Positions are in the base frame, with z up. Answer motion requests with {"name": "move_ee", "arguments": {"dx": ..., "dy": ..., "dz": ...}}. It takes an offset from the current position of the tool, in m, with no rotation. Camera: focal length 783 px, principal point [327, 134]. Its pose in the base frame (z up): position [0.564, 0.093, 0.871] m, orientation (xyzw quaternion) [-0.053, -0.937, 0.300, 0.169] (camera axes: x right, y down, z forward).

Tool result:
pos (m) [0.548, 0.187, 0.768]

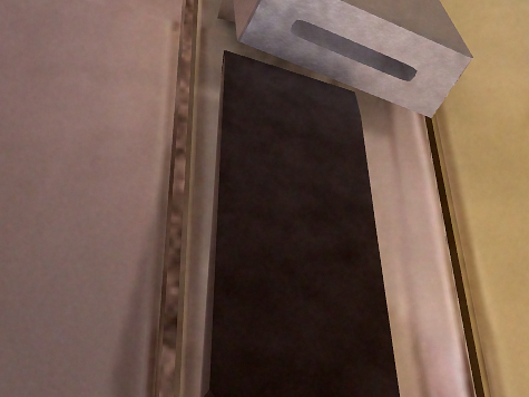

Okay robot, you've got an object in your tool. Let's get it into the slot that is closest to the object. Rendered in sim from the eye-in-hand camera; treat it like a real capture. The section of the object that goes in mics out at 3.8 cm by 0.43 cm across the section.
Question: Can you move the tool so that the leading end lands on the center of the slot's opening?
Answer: {"name": "move_ee", "arguments": {"dx": -0.017, "dy": -0.002, "dz": 0.007}}
